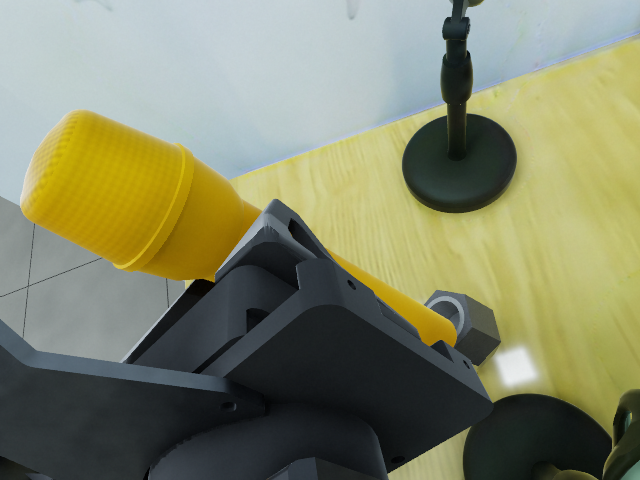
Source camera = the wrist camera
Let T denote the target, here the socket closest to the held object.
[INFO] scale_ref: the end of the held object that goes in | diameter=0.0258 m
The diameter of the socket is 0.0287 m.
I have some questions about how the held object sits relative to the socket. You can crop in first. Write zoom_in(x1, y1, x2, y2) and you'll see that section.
zoom_in(370, 270, 530, 430)
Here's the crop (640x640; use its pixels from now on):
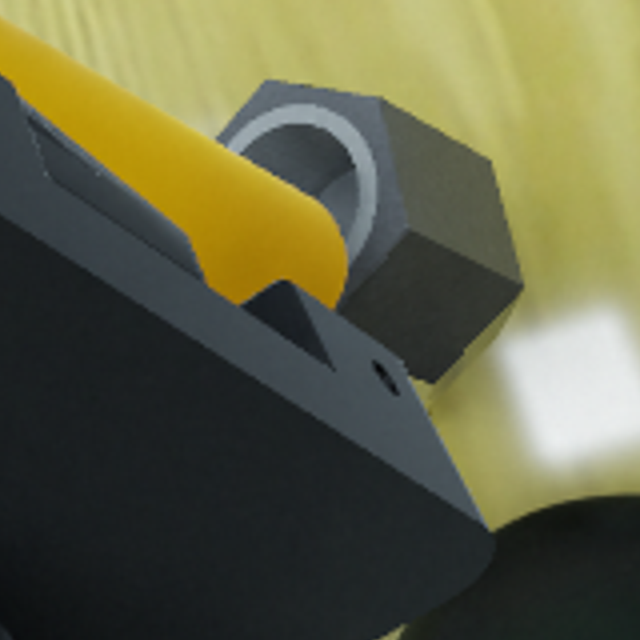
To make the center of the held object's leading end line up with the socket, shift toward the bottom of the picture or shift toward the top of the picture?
up
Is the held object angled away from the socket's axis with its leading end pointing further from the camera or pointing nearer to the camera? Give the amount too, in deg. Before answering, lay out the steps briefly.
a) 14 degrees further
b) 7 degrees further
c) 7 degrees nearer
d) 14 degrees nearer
If it were straight, the held object would be seen about 37° from end-on
It's seen about 30° from end-on
Its tail end leans 37 - 30 = 7° nearer to the camera, so its leading end points further from the camera
Answer: b
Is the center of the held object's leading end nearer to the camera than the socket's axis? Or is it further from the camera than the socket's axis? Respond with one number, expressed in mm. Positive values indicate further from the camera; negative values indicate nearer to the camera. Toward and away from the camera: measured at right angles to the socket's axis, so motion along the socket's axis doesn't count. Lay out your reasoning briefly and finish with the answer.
Leading end at [283, 267], socket at [287, 200]
Gap along the axis ≈ 15.5 mm
Pushed straight in, it lands at [337, 291]
Its miss has a component of 81.9 px nearer to the camera
Scale that way ≈ 4.95 px/mm
Offset = 81.9 / 4.95 = 16.5 mm
Answer: -16.5
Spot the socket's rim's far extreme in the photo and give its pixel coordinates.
[227, 174]
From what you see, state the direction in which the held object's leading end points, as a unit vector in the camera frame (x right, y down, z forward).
[0.68, 0.37, 0.64]
